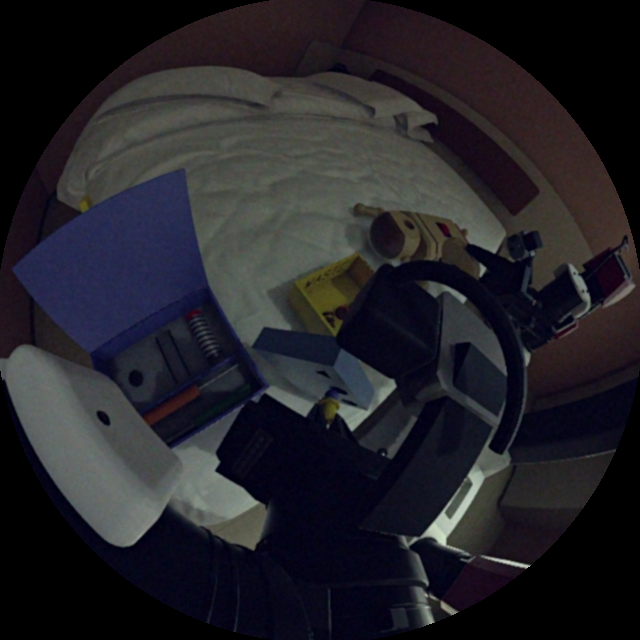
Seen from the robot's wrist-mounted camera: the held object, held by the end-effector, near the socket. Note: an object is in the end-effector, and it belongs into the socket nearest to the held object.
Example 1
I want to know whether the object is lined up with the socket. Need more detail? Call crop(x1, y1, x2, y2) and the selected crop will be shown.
crop(300, 350, 400, 450)
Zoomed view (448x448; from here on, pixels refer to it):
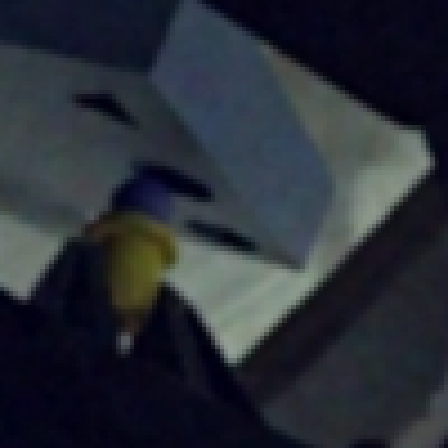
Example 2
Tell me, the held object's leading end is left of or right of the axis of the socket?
Left
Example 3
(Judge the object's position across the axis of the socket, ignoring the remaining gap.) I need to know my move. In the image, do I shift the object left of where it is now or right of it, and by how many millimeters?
Right of it, 4 mm
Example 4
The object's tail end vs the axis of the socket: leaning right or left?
Right
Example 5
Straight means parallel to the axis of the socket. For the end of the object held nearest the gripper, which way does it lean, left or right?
right
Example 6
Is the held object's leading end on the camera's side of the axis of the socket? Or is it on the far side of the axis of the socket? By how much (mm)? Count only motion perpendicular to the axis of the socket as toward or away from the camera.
Hard to tell from this view: somewhere between 19 mm to the camera's side and 3 mm to the camera's side. I'd look again from closer, or from another side.
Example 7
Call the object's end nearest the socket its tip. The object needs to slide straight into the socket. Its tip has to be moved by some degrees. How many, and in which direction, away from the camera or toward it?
25 degrees, toward the camera.
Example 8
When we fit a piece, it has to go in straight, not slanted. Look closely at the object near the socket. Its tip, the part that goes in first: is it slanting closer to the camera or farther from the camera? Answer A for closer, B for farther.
B
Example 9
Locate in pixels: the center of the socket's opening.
(171, 181)
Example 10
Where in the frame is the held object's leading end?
(144, 192)
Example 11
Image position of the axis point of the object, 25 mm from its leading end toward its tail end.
(118, 287)
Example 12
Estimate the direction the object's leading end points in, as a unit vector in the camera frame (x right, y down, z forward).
[0.24, -0.52, 0.82]
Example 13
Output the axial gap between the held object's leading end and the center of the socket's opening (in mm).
6 mm
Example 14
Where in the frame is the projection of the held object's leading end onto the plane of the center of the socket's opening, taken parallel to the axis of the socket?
(156, 166)
